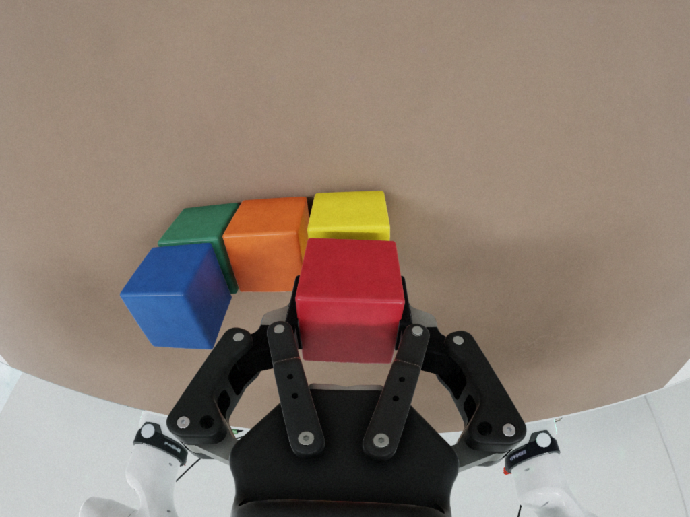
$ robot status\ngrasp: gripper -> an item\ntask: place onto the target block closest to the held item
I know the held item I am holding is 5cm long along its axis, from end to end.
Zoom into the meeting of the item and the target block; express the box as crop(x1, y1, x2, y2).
crop(230, 150, 430, 350)
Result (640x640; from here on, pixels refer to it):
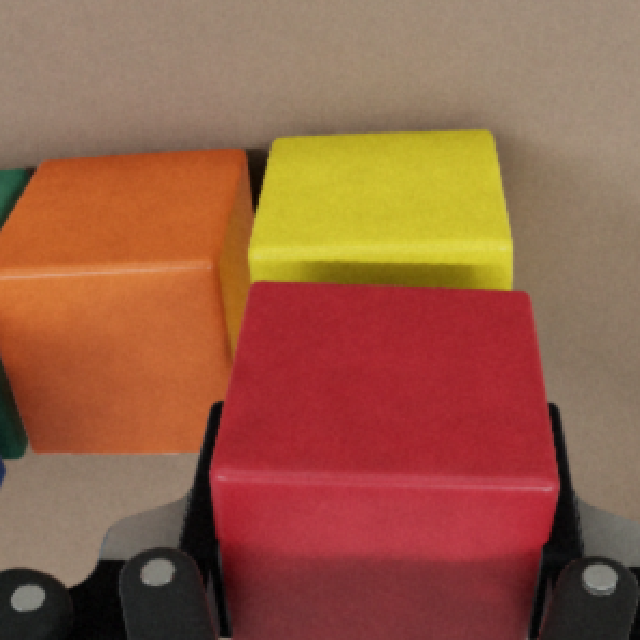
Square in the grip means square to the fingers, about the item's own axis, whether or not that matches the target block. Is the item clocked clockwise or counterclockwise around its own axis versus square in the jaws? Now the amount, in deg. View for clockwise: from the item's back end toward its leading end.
2 degrees clockwise
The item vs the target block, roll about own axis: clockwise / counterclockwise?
Clockwise
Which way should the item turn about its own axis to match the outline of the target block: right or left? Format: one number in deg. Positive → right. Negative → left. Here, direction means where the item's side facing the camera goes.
-4
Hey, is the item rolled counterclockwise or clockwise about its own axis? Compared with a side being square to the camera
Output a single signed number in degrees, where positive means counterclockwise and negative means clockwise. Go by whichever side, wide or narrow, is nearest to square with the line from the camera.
-1
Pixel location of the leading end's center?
(385, 390)
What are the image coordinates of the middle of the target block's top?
(385, 353)
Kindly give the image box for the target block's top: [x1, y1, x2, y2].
[245, 243, 513, 448]
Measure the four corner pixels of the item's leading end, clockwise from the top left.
(249, 275), (531, 286), (502, 487), (261, 478)
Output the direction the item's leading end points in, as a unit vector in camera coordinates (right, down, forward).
[0.03, -0.60, 0.80]
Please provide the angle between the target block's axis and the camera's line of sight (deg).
38
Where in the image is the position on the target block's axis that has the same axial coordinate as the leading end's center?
(384, 391)
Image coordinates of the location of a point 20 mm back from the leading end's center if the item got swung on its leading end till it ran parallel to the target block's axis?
(384, 463)
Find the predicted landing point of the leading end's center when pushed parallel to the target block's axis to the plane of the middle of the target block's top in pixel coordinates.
(386, 352)
